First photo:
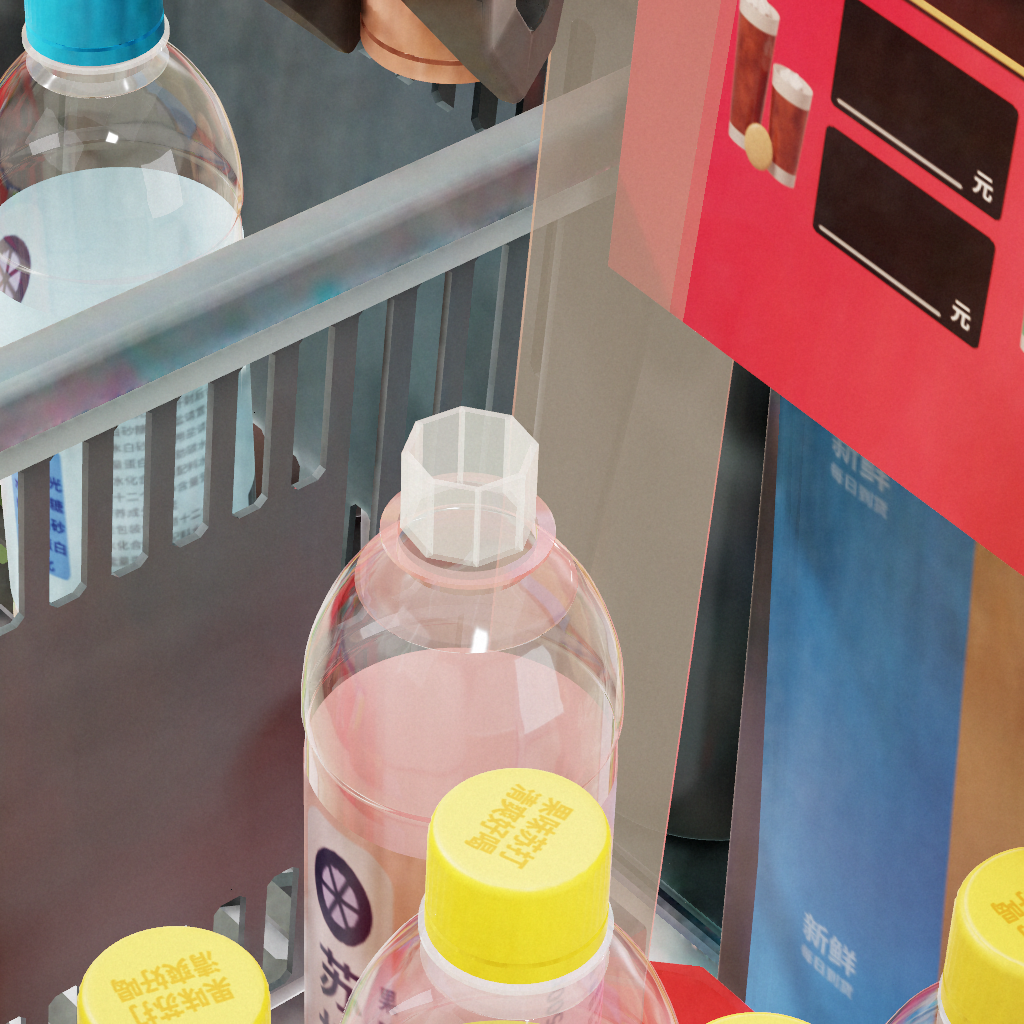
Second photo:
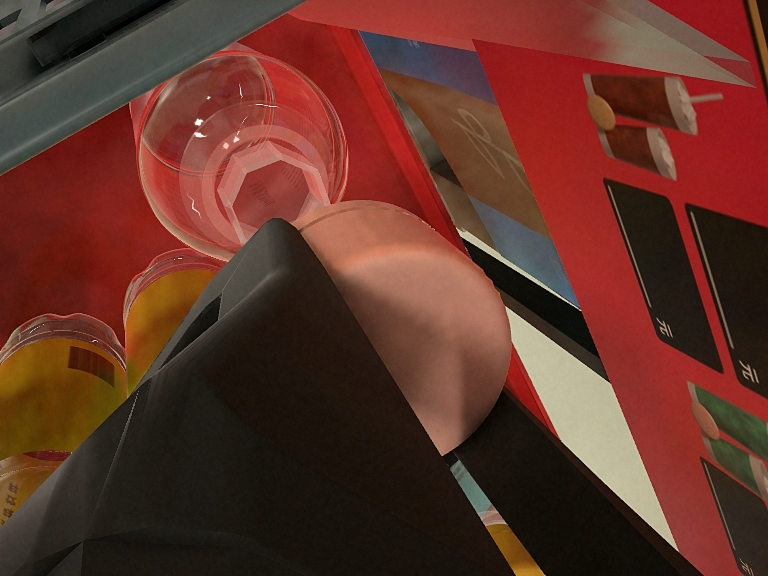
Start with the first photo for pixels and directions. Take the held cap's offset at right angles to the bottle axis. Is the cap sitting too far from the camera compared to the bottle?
Yes
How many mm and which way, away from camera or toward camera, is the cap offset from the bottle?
5 mm away from the camera.
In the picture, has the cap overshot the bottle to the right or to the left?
It has overshot to the left.
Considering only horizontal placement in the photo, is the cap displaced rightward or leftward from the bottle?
It's displaced leftward.
